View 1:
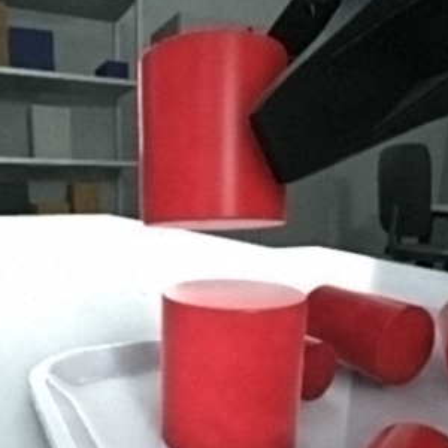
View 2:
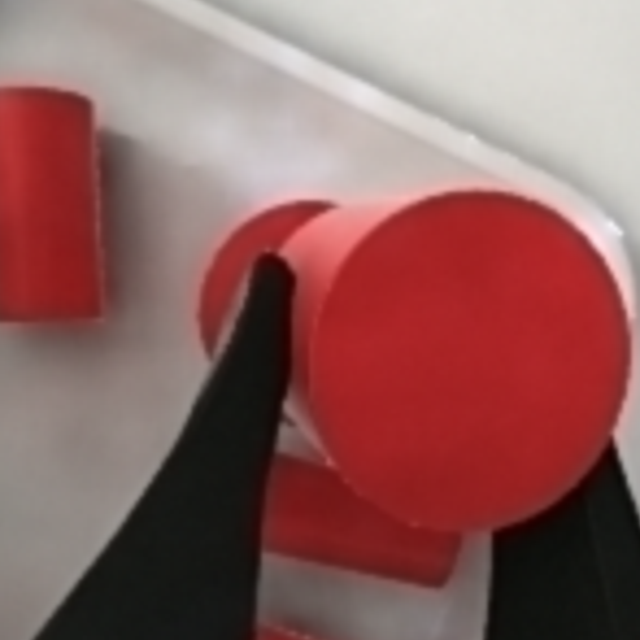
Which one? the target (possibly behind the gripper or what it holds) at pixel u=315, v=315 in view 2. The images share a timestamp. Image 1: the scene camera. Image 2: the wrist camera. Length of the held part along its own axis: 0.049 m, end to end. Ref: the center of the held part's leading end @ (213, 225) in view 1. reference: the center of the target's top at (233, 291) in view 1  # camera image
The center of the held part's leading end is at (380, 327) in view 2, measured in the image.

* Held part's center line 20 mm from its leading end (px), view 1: (212, 161)
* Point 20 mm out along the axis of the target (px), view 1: (235, 226)
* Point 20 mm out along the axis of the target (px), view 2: (324, 314)
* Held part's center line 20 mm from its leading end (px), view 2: (413, 340)
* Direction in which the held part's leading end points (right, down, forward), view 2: [-0.31, -0.16, 0.94]
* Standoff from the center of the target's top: 19.6 mm
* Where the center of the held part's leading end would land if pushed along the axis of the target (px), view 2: (365, 326)
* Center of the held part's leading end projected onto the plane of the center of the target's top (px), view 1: (211, 285)
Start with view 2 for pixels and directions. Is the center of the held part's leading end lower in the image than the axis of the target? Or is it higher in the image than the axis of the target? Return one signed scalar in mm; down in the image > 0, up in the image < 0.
2.3
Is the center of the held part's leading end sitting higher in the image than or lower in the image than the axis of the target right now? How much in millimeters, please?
2.3 mm lower
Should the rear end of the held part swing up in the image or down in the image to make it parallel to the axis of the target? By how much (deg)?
5.2° up
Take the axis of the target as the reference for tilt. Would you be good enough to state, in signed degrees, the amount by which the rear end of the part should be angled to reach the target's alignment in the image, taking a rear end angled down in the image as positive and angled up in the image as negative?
-5.2°
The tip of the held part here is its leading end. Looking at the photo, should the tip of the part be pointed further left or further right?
It should be pointed further right.
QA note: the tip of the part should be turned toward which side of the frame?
Right
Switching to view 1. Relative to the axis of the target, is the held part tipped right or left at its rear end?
Left
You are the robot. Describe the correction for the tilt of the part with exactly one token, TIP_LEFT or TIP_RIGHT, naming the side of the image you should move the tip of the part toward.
TIP_LEFT
